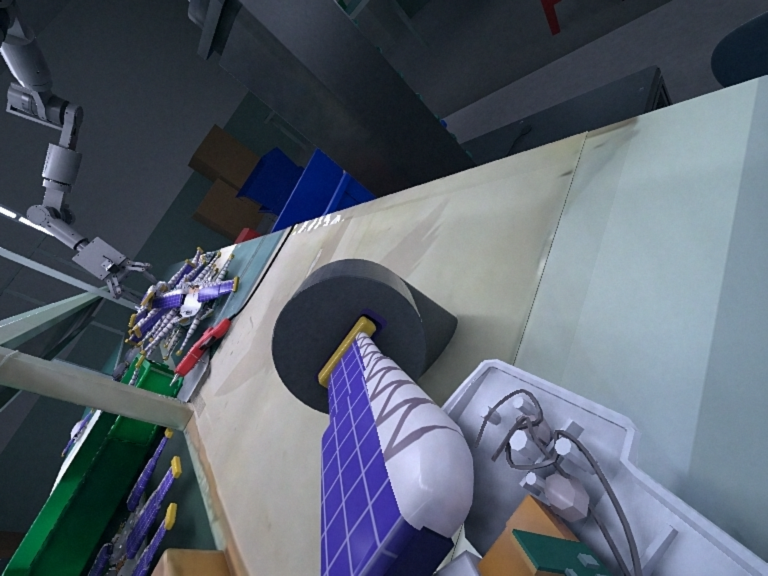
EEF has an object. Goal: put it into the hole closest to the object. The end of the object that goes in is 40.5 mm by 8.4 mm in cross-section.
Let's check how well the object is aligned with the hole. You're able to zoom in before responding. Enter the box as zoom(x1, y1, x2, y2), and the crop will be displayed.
zoom(90, 196, 470, 576)
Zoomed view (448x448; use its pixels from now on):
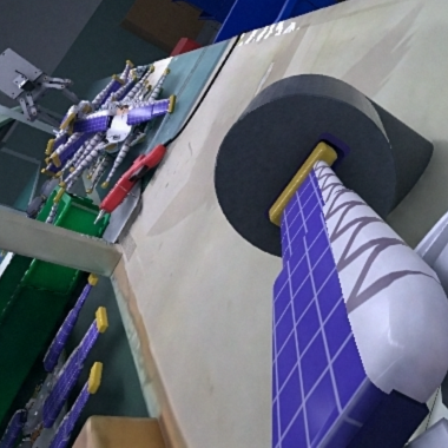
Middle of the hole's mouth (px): (306, 182)
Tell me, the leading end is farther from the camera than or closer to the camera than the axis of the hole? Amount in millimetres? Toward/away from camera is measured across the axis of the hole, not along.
2.8 mm closer
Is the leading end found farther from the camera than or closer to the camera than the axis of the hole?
Closer
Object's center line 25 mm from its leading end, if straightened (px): (296, 208)
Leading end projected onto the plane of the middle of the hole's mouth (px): (302, 176)
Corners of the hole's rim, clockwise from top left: (322, 136), (346, 152), (291, 226), (267, 211)
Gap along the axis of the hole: 4.0 mm
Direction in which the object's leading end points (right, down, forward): [-0.22, -0.19, 0.96]
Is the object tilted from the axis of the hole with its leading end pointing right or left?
Left
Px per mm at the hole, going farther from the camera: 2.0
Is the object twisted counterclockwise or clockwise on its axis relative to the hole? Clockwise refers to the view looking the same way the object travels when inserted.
Clockwise
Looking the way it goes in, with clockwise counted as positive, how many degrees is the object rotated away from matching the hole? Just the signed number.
+2.6
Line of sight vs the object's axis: 21.8°
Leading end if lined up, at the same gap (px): (305, 186)
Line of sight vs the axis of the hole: 26.1°
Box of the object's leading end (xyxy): [267, 139, 334, 220]
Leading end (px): (301, 180)
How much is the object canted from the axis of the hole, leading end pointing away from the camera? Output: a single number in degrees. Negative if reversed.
6.2
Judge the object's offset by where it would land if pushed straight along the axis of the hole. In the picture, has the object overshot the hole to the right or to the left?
It has overshot to the left.
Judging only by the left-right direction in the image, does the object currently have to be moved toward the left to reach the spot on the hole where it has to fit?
No
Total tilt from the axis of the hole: 11.8°
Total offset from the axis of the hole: 3.7 mm
